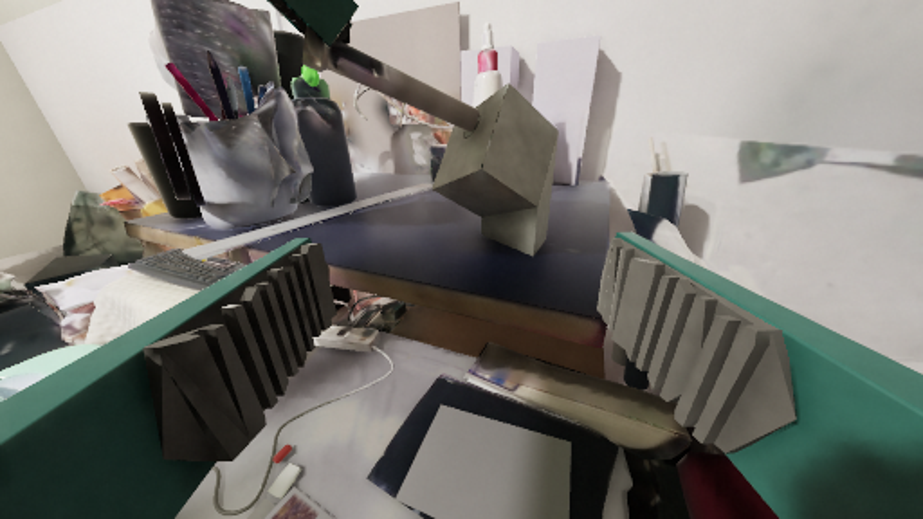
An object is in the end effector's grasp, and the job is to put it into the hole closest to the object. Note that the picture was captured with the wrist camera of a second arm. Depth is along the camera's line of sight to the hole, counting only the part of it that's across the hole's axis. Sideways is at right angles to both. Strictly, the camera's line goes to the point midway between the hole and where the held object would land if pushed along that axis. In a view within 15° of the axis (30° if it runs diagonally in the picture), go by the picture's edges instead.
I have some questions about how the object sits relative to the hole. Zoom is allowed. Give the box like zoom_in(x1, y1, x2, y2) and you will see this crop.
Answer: zoom_in(360, 0, 550, 190)
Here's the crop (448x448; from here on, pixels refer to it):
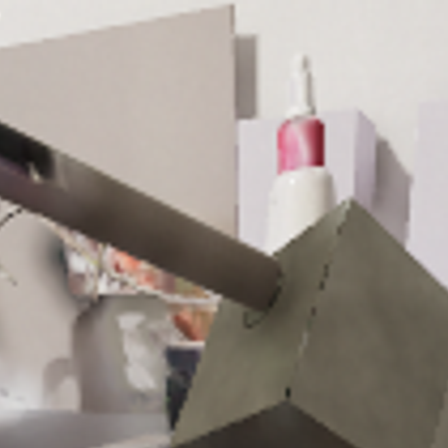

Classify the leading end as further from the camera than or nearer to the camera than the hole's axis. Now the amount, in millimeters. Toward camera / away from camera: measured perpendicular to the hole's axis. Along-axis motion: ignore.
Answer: Hard to tell from this view: somewhere between 20.0 mm nearer and 4.0 mm nearer. A closer look or another angle would help.

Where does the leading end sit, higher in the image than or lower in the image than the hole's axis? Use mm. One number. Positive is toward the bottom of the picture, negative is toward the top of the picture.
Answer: -3.8

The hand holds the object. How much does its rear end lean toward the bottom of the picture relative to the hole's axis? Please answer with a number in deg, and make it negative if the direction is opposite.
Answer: +11

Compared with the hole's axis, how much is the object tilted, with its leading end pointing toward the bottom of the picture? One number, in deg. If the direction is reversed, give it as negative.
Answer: -11
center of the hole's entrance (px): [262, 299]
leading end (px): [265, 285]
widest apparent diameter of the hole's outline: 59 px
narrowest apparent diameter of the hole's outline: 19 px
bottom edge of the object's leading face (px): [254, 311]
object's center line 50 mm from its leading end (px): [108, 211]
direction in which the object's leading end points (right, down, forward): [0.86, 0.16, 0.48]
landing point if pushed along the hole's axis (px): [276, 293]
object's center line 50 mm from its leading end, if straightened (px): [122, 172]
